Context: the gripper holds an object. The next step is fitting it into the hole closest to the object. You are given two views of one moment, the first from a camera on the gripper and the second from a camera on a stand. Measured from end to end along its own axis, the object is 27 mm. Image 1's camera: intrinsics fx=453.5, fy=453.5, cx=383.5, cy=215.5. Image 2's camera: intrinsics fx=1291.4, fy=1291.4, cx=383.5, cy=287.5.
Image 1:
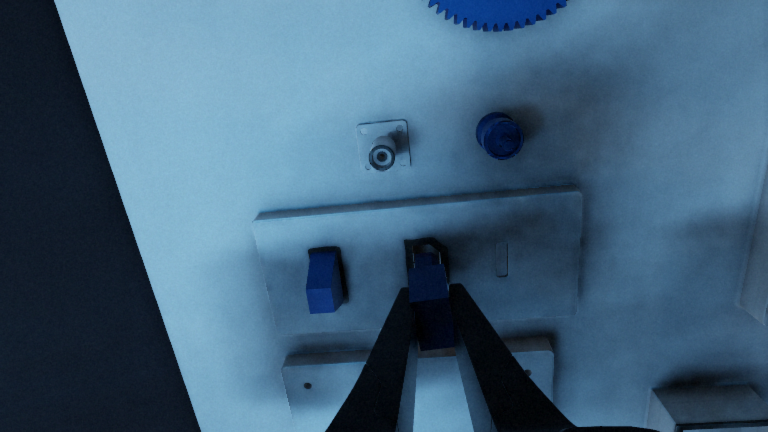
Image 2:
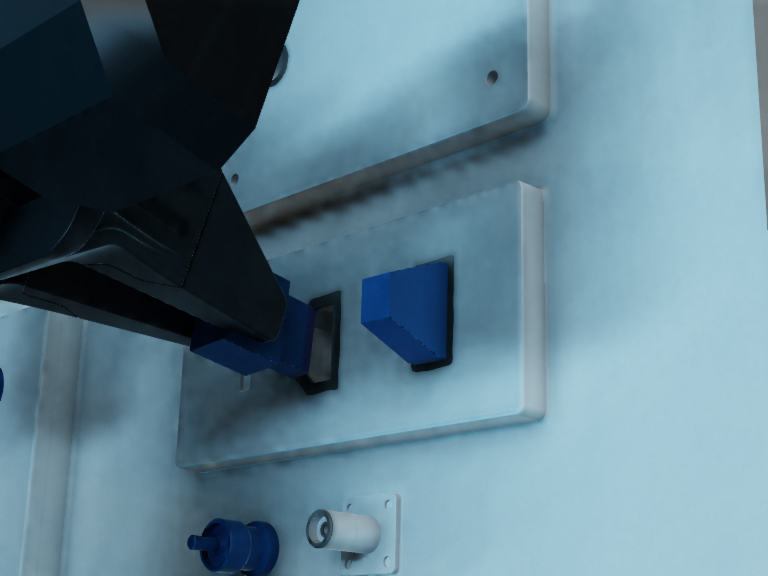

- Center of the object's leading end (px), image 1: (429, 271)
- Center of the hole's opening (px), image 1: (427, 267)
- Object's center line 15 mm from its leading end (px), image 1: (431, 299)
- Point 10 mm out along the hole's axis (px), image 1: (429, 281)
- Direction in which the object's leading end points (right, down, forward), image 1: [0.03, -0.52, 0.85]
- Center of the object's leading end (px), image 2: (301, 344)
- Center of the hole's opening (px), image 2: (317, 344)
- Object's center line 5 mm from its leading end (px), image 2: (285, 337)
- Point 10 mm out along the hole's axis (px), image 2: (285, 335)
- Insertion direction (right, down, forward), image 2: [0.71, 0.22, 0.67]
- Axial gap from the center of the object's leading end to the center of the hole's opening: 5 mm
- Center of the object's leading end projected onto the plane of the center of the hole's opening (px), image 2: (316, 348)
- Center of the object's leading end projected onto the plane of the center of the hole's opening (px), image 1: (428, 264)

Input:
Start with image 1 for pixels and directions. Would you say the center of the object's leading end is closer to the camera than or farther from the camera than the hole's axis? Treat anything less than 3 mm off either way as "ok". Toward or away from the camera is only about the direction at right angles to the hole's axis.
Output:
ok

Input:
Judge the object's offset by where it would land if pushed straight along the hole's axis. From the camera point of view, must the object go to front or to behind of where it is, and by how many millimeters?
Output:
To behind, 1 mm

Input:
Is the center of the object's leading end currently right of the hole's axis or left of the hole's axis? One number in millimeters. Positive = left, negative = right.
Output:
0

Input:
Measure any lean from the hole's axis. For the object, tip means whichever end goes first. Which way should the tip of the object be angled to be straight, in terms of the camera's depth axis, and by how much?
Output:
Away from the camera, 10°

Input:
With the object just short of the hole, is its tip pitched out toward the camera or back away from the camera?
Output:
Out toward the camera

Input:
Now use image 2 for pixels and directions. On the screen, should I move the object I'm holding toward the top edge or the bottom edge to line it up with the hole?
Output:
top

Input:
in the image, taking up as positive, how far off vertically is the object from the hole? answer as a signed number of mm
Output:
-1 mm

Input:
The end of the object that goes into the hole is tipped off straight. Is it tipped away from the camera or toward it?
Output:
toward

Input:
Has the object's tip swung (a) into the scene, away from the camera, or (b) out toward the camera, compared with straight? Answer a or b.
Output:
b
